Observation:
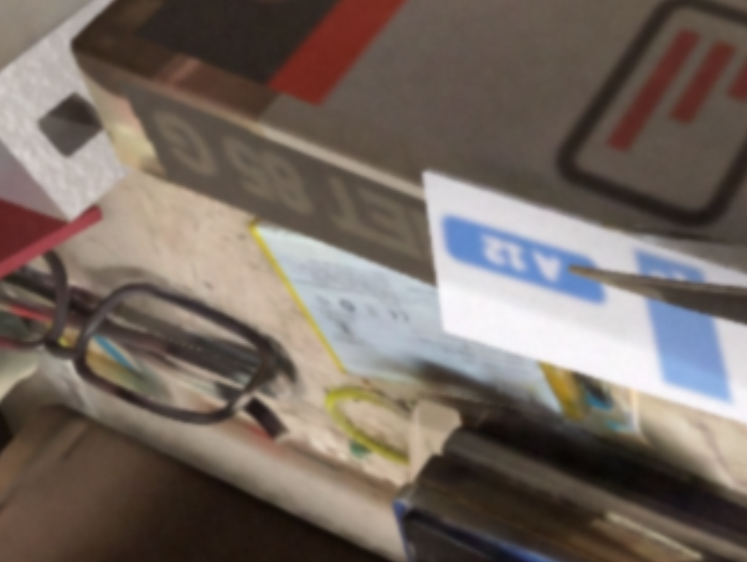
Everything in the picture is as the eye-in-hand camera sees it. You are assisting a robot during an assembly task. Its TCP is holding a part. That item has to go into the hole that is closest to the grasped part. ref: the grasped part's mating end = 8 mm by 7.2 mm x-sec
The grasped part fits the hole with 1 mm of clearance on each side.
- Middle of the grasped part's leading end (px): [586, 246]
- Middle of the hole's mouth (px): [72, 124]
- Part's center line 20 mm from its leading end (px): [690, 269]
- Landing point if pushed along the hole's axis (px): [92, 126]
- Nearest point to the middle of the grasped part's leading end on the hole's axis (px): [561, 244]
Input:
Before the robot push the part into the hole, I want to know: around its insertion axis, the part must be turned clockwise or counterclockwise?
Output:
Clockwise
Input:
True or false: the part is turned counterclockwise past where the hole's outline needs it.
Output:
True
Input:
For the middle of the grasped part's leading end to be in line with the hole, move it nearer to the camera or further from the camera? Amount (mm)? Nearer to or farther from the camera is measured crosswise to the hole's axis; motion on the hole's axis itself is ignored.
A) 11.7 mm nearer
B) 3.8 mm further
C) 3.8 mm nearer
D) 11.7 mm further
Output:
C
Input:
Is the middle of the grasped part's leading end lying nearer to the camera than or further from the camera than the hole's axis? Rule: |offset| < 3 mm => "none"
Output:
Further
